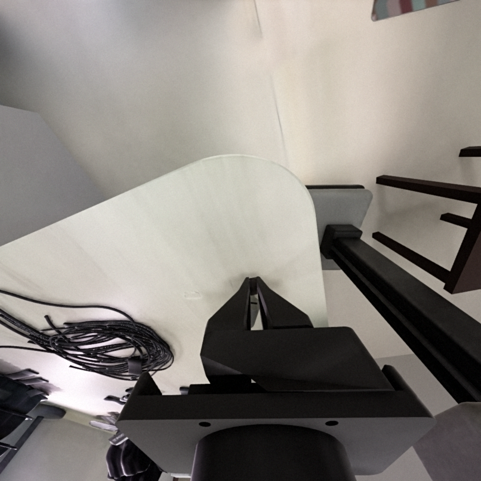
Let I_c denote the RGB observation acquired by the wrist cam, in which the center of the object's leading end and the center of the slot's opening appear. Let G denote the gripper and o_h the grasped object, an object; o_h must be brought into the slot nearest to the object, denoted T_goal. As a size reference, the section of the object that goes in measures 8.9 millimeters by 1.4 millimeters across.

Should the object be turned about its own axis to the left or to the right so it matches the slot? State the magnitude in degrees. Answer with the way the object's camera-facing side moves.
Can't tell exactly from this view: probably between 37 deg left and 2 deg left. A closer look or another angle would help.
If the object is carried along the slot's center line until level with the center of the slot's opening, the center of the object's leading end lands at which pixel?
(251, 304)
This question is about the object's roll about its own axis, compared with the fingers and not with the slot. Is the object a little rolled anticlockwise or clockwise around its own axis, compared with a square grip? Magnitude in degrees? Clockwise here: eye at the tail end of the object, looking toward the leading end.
Hard to tell from this view: probably between 20 deg clockwise and 15 deg anticlockwise. I'd look again from closer, or from another side.
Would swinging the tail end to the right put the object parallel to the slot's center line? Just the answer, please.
yes
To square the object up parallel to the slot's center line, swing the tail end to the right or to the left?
right
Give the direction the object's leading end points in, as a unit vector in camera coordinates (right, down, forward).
[0.11, 0.93, 0.35]
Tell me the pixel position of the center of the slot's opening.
(252, 303)
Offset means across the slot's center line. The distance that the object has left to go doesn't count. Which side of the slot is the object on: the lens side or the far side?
the lens side
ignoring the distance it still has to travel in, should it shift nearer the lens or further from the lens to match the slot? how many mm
further from the lens, 2.9 mm
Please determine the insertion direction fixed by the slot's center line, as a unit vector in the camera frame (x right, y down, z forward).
[-0.15, 0.86, 0.49]
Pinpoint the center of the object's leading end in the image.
(253, 294)
